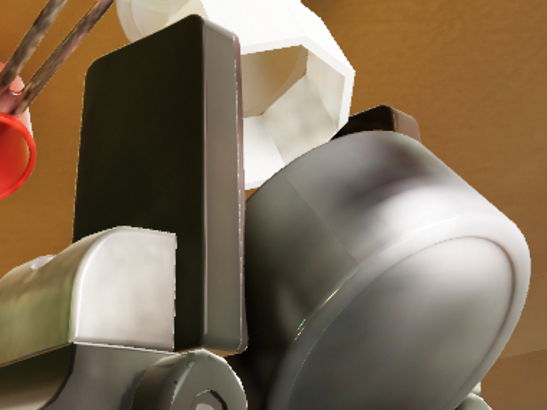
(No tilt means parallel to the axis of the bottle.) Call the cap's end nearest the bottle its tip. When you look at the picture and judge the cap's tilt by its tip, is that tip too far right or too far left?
The tip is too far left.
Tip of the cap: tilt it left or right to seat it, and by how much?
Right by 12.2°
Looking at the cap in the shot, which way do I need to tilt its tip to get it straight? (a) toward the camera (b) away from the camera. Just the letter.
a
